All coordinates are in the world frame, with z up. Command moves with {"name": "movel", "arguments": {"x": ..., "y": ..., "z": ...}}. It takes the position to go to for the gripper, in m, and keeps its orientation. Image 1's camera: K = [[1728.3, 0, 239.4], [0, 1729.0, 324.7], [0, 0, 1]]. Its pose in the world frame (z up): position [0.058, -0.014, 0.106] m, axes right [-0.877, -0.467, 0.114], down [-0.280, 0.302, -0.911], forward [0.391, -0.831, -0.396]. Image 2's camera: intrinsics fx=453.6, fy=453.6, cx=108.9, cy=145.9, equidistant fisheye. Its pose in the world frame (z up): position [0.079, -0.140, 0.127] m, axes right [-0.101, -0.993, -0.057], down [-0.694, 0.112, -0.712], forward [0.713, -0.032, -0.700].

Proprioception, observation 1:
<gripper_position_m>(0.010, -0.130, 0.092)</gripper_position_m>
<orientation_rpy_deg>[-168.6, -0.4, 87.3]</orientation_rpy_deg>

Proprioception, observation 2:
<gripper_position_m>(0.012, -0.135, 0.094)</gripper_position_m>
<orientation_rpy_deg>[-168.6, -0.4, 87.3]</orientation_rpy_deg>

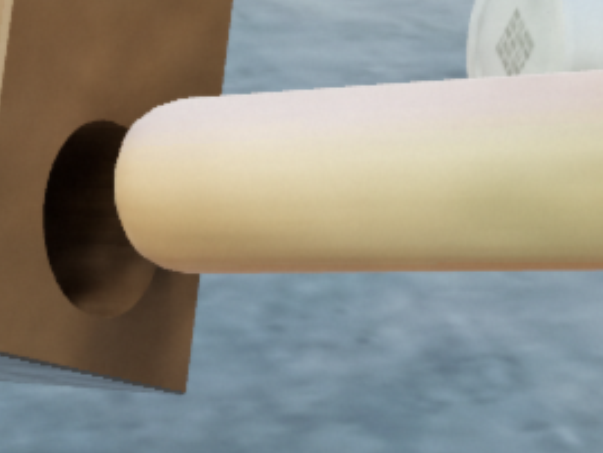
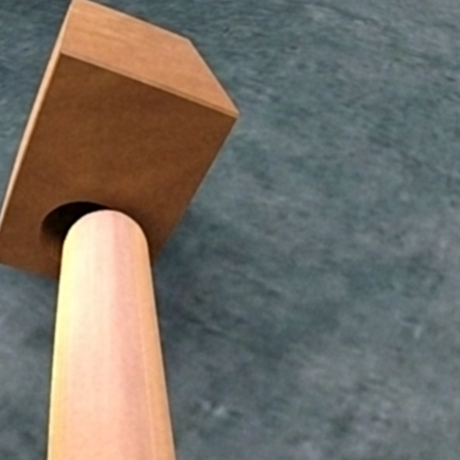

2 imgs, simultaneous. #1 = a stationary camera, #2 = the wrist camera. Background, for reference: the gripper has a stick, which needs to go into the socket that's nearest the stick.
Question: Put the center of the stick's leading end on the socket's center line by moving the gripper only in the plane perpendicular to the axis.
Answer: {"name": "movel", "arguments": {"x": 0.012, "y": -0.131, "z": 0.092}}
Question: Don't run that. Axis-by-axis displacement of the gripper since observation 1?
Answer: (0.002, -0.005, 0.002)
